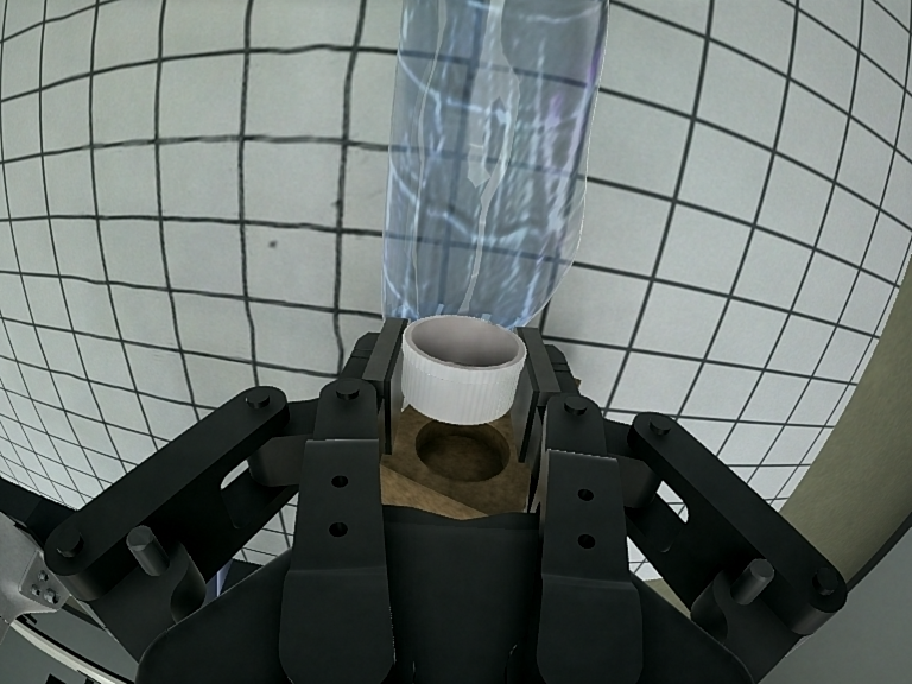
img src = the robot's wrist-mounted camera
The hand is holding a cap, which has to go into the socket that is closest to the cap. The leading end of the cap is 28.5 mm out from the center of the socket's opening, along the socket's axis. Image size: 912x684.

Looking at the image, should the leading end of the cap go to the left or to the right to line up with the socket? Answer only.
right

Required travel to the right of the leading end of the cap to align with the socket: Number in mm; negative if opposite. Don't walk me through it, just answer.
+5

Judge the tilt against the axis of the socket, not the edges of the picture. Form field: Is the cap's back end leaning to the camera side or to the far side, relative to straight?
The back end leans 3.7° to the far side.

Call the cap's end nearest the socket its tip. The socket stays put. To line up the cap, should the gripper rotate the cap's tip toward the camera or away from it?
Rotate the tip 3.7° away from the camera.

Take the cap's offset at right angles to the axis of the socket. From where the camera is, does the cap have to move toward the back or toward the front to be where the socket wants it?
back

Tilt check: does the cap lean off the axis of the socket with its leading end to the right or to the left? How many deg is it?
right, 0.6 degrees

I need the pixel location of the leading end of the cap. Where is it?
(457, 393)

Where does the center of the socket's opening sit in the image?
(463, 446)

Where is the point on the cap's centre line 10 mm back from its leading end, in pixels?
(462, 361)

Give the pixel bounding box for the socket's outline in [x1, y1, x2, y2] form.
[415, 416, 510, 482]

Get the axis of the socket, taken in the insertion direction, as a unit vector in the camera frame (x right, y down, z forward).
[-0.13, 0.86, 0.49]

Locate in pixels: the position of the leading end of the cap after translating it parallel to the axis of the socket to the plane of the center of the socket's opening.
(445, 464)
